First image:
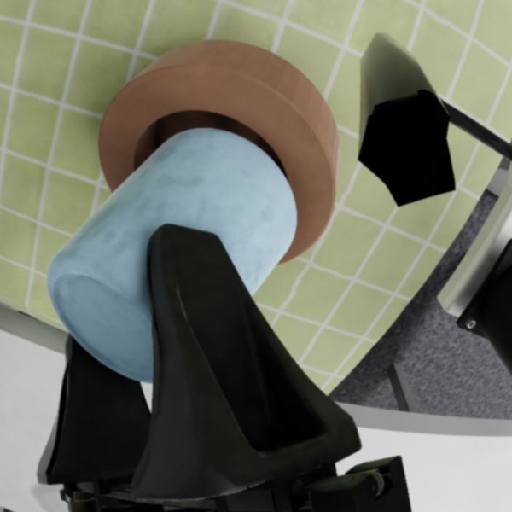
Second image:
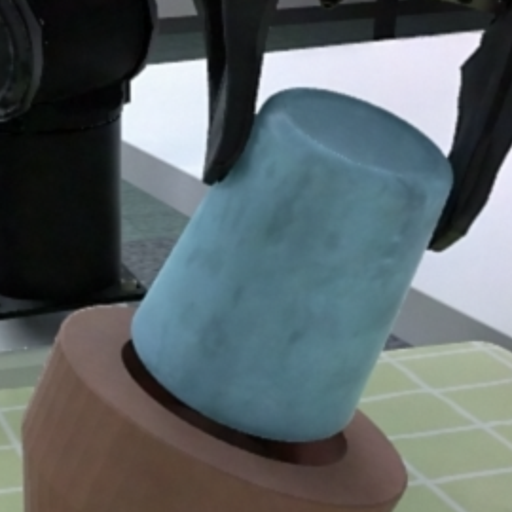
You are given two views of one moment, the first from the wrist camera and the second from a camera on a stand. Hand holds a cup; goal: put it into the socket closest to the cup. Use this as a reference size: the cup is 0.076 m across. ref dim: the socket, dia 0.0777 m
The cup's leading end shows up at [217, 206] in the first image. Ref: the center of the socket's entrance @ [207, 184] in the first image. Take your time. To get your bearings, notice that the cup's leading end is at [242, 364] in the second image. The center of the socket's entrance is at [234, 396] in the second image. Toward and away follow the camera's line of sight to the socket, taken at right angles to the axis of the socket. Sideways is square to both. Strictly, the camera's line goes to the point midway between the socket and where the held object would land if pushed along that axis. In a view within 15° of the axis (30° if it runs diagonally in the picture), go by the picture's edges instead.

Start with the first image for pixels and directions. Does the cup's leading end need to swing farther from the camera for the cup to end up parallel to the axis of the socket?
no
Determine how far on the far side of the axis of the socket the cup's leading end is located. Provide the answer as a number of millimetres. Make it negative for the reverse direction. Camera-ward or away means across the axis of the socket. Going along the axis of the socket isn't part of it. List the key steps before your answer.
The first image: leading end at [217, 206], socket at [207, 184]
The second image: leading end at [242, 364], socket at [234, 396]
Let g be the gap along the axis, d the offset away from the first image's camera, and s the offset to the right in the first image
s ≈ 8.6 mm
In the first image it looks 6.6 mm out along the axis: 0.67 g + 0.74 d - 0.03 s = 6.6
In the second image it looks -2.4 mm across the axis (right is positive): 0.88 d - 0.47 s = -2.4
Solving: g = 8.2 mm, d = 1.9 mm
=> 1.9
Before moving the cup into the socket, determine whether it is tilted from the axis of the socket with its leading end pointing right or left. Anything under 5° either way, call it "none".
right
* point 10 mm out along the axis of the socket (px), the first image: [200, 197]
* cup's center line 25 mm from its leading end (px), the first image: [191, 235]
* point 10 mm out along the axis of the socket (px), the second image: [248, 369]
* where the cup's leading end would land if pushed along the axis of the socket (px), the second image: [231, 385]
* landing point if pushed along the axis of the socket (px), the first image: [222, 195]
